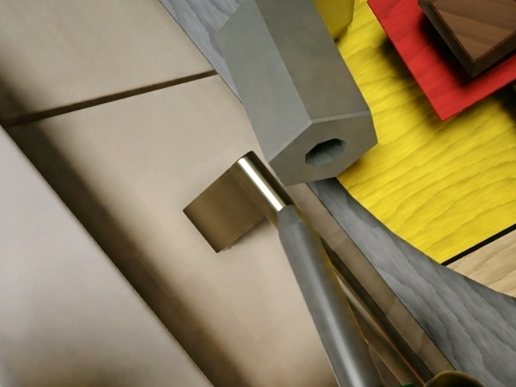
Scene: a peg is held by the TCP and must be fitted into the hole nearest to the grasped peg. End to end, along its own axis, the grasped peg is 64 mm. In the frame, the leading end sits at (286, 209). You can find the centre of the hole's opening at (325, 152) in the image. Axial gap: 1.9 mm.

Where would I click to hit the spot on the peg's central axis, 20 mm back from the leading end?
(325, 301)

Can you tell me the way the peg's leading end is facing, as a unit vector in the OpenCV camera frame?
[-0.36, -0.84, 0.41]

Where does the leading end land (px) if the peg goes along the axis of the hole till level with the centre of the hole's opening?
(282, 201)

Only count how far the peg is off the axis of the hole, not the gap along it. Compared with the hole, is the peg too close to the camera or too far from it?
Too far

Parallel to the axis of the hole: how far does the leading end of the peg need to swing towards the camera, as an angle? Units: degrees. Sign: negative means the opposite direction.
0

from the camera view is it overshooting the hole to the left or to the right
to the left

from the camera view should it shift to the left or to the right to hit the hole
to the right
